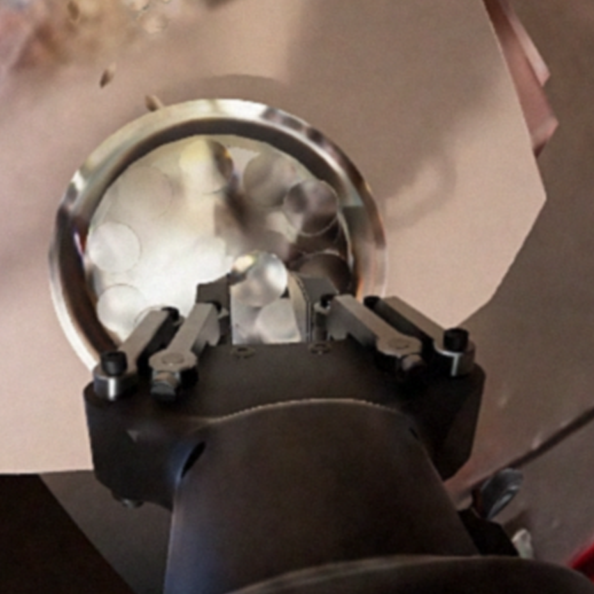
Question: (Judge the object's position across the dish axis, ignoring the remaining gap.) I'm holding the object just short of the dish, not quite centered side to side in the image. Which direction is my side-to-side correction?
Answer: Leftward.
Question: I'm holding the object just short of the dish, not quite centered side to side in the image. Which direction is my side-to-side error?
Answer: Rightward.
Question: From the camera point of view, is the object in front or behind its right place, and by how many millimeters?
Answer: Behind, 4 mm
